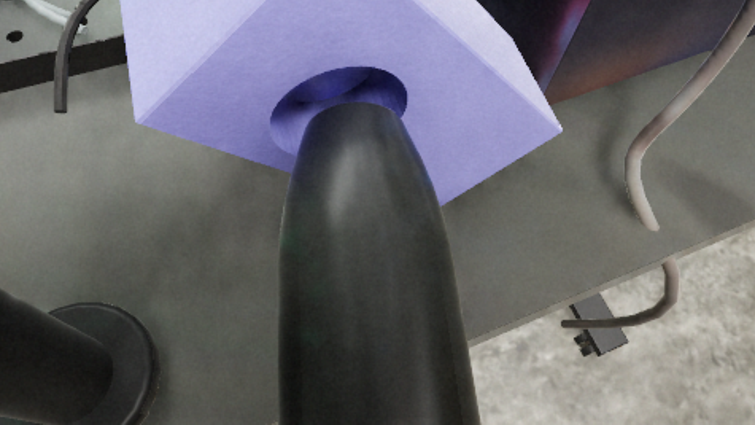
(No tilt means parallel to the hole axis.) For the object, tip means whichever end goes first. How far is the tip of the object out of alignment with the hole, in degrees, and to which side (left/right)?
12 degrees, right
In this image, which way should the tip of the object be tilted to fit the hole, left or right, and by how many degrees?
Left, 12 degrees
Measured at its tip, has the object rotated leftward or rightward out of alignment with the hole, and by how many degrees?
Rightward, 12°
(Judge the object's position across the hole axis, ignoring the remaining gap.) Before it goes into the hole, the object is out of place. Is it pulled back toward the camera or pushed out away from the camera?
Pulled back
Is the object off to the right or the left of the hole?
It's off to the right.
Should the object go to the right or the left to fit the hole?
It should go to the left.
